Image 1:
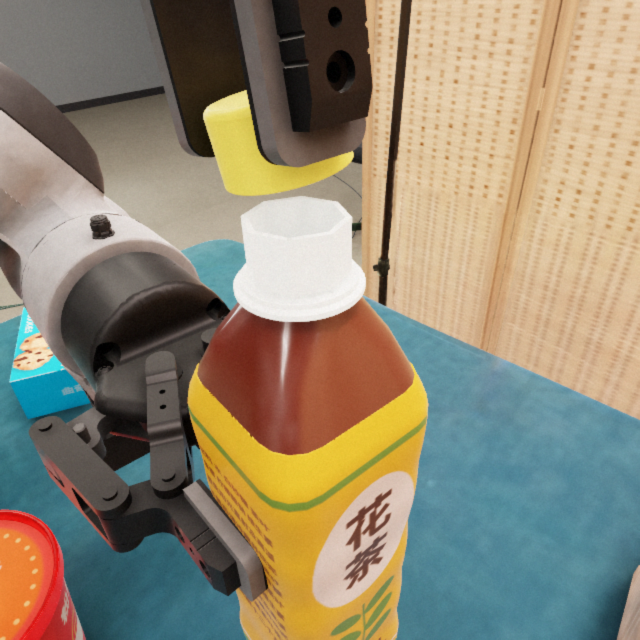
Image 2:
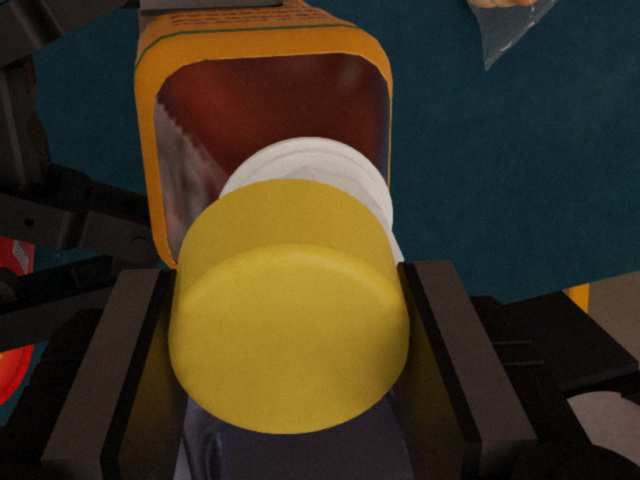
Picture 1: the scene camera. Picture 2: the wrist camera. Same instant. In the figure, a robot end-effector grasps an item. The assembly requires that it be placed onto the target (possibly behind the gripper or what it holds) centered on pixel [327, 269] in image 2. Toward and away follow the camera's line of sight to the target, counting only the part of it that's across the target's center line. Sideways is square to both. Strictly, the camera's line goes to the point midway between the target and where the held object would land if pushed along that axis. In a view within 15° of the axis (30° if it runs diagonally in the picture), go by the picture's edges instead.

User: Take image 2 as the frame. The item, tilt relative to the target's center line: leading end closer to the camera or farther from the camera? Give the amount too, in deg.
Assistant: closer, 4°

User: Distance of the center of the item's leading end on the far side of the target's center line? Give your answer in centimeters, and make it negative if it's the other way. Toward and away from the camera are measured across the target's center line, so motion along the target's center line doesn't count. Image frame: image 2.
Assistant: -0.67

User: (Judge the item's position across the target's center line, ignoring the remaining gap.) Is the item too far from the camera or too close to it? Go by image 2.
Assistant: Too close to the camera, by 6.7 mm.

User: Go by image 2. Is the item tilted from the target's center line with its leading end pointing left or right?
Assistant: right

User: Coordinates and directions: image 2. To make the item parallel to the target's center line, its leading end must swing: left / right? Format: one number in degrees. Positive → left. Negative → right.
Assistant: 10
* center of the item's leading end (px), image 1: (289, 170)
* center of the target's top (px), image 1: (296, 216)
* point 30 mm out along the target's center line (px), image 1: (287, 72)
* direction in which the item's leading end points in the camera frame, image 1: [0.22, 0.82, 0.53]
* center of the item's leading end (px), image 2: (286, 272)
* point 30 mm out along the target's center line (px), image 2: (382, 379)
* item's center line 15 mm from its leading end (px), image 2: (290, 341)
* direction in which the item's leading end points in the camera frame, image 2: [-0.07, -0.54, 0.84]
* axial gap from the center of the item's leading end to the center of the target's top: 0.79 cm
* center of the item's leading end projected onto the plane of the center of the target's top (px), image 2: (277, 249)
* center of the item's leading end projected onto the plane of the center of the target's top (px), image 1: (290, 202)

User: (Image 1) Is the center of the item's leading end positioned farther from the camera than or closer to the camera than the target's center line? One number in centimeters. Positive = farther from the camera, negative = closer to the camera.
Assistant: 0.88

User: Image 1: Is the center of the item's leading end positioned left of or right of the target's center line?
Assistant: left

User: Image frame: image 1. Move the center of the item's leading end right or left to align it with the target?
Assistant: right
